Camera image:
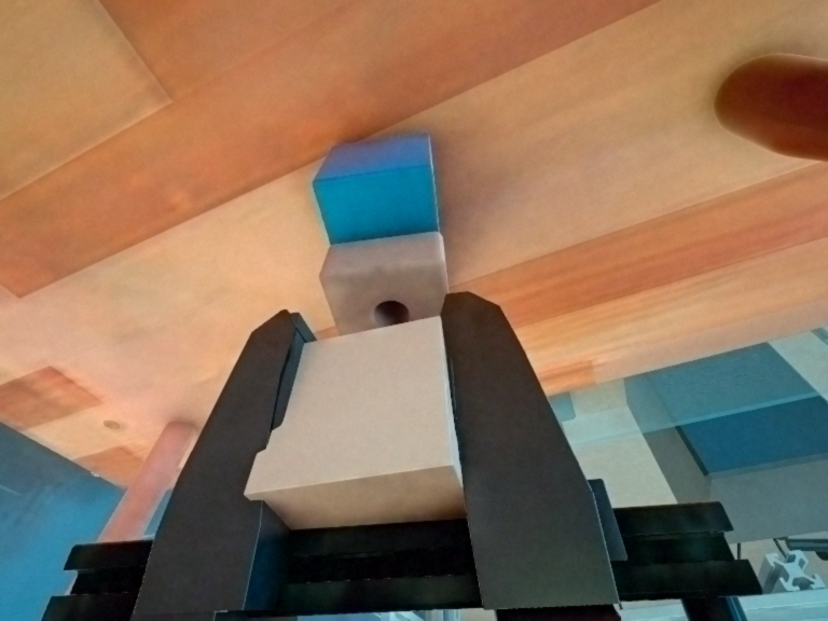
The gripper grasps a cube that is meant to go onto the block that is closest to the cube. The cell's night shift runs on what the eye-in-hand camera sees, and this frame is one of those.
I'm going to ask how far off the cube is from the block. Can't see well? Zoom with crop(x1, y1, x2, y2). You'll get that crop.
crop(140, 100, 600, 560)
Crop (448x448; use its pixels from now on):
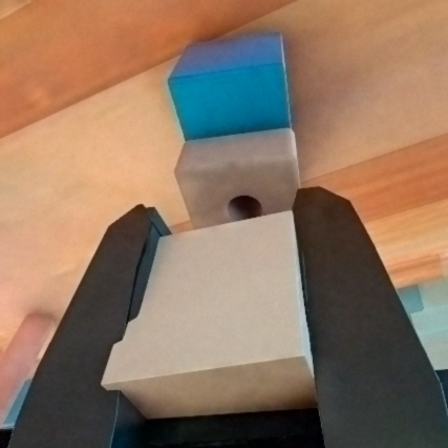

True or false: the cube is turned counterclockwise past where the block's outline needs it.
True

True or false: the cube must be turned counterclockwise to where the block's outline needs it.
False

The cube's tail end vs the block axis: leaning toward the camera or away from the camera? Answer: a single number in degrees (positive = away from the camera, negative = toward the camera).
1.2

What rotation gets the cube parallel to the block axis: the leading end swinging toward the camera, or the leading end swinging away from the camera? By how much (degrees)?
Away, 1.2 deg

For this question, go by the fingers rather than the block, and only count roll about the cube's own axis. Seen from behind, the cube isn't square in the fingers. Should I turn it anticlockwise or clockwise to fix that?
clockwise

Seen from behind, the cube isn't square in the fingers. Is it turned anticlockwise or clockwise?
anticlockwise

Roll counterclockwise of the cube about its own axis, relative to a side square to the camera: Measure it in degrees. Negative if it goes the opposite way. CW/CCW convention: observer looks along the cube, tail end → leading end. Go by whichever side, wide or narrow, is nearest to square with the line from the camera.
19.7

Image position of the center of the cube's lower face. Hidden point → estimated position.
(239, 271)

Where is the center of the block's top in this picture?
(243, 209)

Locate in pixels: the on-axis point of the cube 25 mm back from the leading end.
(232, 389)

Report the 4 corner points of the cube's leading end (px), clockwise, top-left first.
(146, 239), (291, 209), (318, 299), (199, 318)

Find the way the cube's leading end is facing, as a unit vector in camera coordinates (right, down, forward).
[-0.01, -0.65, 0.76]

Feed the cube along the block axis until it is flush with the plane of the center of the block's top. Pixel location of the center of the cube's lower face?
(244, 210)

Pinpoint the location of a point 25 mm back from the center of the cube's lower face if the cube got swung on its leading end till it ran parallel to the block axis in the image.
(229, 387)
